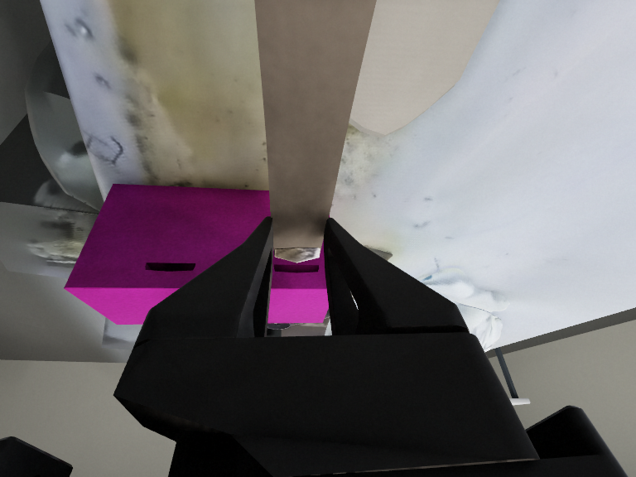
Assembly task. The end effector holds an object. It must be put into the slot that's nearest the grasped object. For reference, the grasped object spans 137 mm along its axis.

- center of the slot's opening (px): (296, 268)
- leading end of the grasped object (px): (296, 261)
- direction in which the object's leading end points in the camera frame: [-0.09, 0.51, 0.86]
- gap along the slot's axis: 14 mm
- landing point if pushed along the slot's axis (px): (295, 272)
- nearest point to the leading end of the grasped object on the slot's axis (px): (297, 257)
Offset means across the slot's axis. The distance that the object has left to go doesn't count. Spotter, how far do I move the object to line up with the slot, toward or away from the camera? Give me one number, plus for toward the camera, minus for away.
-3 mm
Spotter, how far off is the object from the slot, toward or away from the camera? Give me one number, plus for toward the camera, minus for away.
+3 mm
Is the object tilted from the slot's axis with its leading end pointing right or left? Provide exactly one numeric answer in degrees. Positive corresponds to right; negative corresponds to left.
1
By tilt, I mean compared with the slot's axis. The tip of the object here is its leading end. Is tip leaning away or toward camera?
away
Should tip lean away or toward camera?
toward
